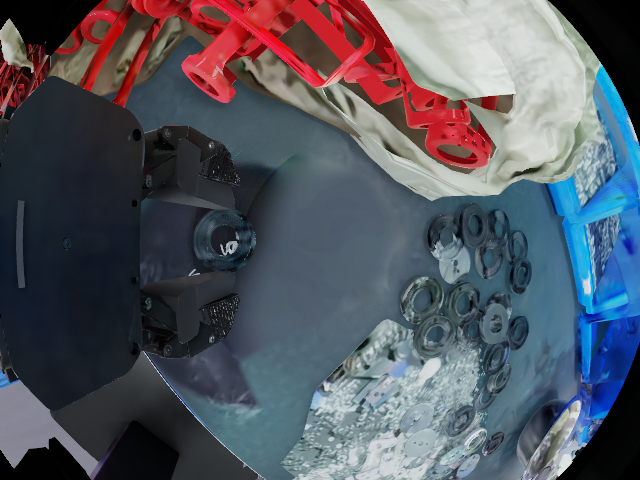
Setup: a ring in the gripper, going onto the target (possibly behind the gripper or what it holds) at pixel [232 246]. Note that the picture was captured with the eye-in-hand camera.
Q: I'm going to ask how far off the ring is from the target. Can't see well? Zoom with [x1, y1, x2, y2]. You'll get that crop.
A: [160, 190, 270, 300]
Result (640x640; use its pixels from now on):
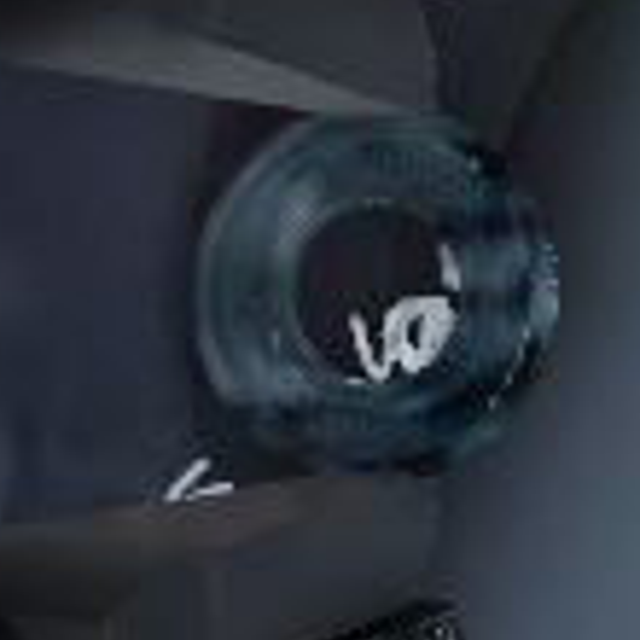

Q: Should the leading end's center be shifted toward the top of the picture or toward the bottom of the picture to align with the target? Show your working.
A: Leading end at (378, 293), target at (420, 331)
Gap along the axis ≈ 3.4 mm
Pushed straight on, it lands at (382, 294)
Its miss has a component of 36.8 px toward the top of the picture
Scale that way ≈ 7.7 px/mm
Offset = 36.8 / 7.7 = 4.8 mm
Final answer: down

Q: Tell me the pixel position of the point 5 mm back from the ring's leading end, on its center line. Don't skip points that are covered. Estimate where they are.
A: (369, 292)

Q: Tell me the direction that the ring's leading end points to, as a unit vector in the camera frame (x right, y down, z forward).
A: [-0.13, 0.02, 0.99]
